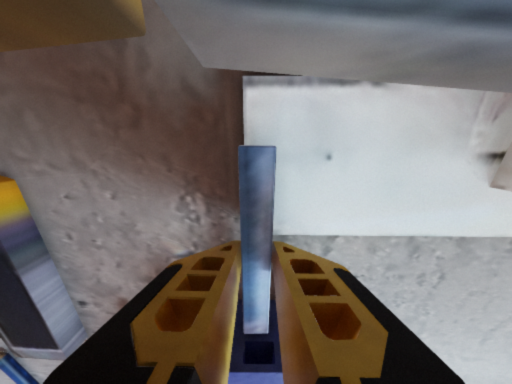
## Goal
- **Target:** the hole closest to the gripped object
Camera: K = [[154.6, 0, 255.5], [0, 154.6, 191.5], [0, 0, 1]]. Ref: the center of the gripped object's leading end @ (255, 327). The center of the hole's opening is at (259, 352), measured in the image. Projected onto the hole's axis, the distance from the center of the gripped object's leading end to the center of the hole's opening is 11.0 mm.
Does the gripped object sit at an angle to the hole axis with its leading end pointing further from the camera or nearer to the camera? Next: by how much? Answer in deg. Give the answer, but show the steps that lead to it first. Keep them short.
Leading end at (255, 327)
50 mm back along its center line: (256, 270)
If it were straight, that would be at (255, 271)
The difference has a component of 0.4 px further from the camera
At about 1.34 px/mm, that's 0.4 / 1.34 = 0.3 mm
Its rear end leans asin(0.3 / 50) = 0° that way
=> 0 deg

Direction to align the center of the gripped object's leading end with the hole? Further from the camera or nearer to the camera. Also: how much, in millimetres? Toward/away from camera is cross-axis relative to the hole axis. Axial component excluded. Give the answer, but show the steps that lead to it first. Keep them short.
Leading end at (255, 327), hole at (259, 352)
Gap along the axis ≈ 11.0 mm
Pushed straight in, it lands at (255, 337)
Its miss has a component of 14.2 px further from the camera
Scale that way ≈ 1.8 px/mm
Offset = 14.2 / 1.8 = 7.9 mm
=> 7.9 mm nearer

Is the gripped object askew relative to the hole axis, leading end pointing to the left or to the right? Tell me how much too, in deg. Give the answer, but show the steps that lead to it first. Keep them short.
Leading end at (255, 327)
50 mm back along its center line: (256, 270)
If it were straight, that would be at (255, 271)
The difference has a component of 0.5 px to the right
At about 1.67 px/mm, that's 0.5 / 1.67 = 0.3 mm
Its rear end leans asin(0.3 / 50) = 0° that way
=> 0 deg

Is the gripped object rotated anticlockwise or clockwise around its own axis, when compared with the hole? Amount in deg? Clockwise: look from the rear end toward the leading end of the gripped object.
1 deg anticlockwise

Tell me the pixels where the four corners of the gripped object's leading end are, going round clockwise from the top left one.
(244, 321), (267, 321), (268, 334), (243, 334)

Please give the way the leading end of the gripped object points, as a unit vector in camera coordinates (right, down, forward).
[0.00, 0.95, 0.31]
